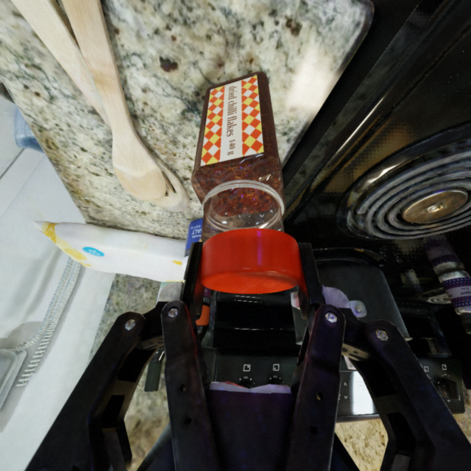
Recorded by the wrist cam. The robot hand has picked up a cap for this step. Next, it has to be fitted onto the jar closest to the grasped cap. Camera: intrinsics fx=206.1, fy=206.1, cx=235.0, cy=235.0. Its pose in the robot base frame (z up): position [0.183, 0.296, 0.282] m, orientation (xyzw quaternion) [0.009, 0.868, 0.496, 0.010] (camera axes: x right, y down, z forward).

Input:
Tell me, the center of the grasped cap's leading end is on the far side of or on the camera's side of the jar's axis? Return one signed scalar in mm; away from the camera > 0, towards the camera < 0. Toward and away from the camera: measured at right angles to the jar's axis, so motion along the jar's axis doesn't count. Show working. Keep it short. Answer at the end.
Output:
Leading end at (249, 249), jar at (242, 240)
Gap along the axis ≈ 4.4 mm
Pushed straight on, it lands at (249, 242)
Its miss has a component of 1.9 px away from the camera
Scale that way ≈ 0.78 px/mm
Offset = 1.9 / 0.78 = 2.4 mm
Answer: +2.4
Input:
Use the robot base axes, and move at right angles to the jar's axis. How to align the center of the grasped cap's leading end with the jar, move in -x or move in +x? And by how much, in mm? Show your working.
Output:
Move right ≈ -4.0 mm, along [-1.00, -0.03, 0.00]
Move away from the camera ≈ -2.4 mm, along [-0.03, 1.00, 0.00]
x: -4.0 × -1.0 + -2.4 × -0.03 = 4.1 mm
Answer: 4.1 mm +x
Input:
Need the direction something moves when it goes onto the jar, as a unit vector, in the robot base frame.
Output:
[0.00, 0.00, -1.00]
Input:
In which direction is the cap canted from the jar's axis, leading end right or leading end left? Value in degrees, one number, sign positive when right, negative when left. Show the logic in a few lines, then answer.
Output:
Leading end at (249, 249)
20 mm back along its center line: (250, 281)
If it were straight, that would be at (250, 280)
The difference has a component of 0.3 px left
At about 1.78 px/mm, that's 0.3 / 1.78 = 0.2 mm
Its rear end leans asin(0.2 / 20) = 1° that way, so its leading end points right
Answer: +1
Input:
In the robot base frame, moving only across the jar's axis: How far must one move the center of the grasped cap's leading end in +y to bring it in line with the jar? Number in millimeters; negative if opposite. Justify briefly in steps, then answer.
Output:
Move right ≈ -4.0 mm, along [-1.00, -0.03, 0.00]
Move away from the camera ≈ -2.4 mm, along [-0.03, 1.00, 0.00]
y: -4.0 × -0.03 + -2.4 × 1.0 = -2.3 mm
Answer: -2.3
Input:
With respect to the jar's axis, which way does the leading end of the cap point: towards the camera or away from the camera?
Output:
towards
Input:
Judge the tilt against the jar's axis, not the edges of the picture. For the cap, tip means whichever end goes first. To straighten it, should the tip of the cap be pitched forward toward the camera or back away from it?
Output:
The tip should be pitched back away from the camera.
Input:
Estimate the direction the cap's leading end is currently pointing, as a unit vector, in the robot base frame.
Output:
[-0.01, -0.07, -1.00]
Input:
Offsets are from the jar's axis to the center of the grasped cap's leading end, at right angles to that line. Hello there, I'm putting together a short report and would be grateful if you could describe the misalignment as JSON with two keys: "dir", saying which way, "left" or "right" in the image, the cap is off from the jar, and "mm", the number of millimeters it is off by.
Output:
{"dir": "right", "mm": 4.0}
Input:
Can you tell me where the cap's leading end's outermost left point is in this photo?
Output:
(203, 249)
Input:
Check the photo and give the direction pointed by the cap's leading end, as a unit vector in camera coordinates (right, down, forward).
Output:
[0.01, -0.90, 0.44]
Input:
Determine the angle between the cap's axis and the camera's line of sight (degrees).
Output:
67
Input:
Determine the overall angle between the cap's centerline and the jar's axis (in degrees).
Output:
4
